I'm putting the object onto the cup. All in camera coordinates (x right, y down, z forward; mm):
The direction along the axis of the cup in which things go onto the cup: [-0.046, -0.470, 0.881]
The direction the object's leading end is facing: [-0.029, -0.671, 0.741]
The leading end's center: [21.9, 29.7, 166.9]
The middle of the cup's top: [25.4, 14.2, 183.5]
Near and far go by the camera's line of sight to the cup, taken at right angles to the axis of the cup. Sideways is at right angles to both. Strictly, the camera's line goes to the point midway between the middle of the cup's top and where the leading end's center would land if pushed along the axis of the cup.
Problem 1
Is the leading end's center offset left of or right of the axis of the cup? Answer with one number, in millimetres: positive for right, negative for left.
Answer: -6.0
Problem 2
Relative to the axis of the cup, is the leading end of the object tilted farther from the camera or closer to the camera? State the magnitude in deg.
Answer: closer, 13.3 degrees
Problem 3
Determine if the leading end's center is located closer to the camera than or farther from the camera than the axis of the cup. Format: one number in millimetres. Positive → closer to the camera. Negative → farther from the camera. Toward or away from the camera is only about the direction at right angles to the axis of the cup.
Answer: -4.4
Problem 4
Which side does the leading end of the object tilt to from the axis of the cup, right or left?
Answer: right
